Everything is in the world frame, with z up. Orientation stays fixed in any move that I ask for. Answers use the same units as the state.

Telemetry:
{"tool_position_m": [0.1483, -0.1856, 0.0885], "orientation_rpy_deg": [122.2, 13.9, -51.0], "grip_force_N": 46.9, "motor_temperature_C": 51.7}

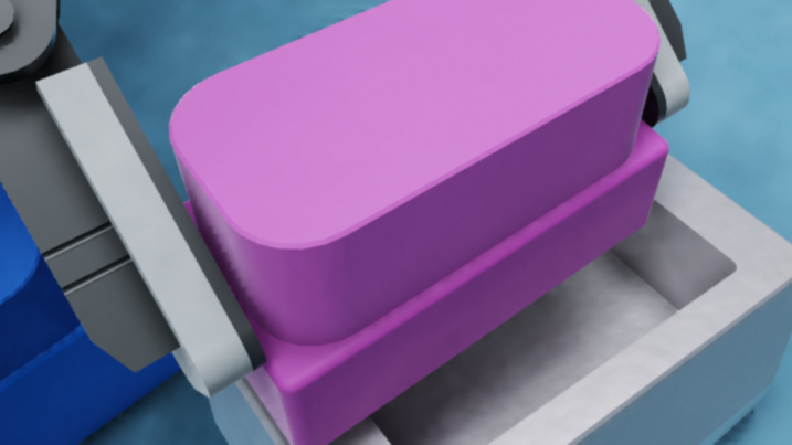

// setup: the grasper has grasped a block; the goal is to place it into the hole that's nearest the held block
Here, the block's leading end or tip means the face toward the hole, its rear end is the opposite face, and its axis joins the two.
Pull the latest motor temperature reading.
51.7 C
